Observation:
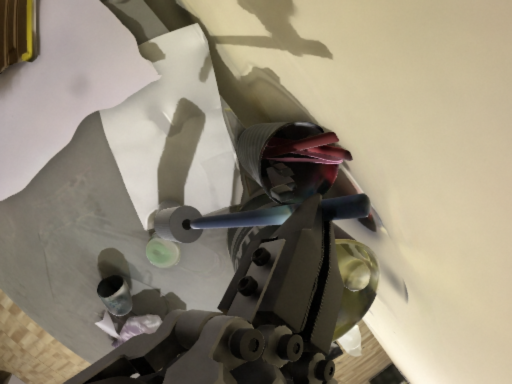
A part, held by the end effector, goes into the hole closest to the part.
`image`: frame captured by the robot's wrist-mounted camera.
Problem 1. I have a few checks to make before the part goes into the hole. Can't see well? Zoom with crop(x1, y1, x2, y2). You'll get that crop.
crop(130, 160, 230, 260)
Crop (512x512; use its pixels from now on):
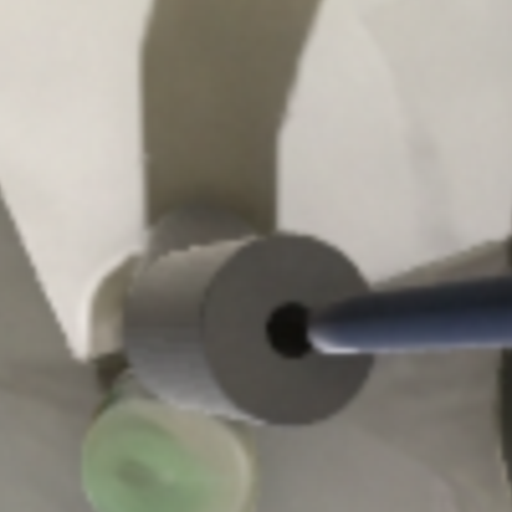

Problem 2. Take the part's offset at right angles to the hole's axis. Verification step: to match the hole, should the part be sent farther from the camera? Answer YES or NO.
YES

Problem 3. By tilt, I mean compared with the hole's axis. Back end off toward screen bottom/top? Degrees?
Toward screen top, 2°
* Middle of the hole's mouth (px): (292, 330)
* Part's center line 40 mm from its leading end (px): (458, 314)
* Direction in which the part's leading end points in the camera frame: [-0.62, 0.14, 0.77]
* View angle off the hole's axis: 22°
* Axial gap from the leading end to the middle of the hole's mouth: 0.0203 m
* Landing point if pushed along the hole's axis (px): (281, 325)
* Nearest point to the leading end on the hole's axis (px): (341, 330)
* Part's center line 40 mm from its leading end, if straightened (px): (454, 325)
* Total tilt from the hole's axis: 2°
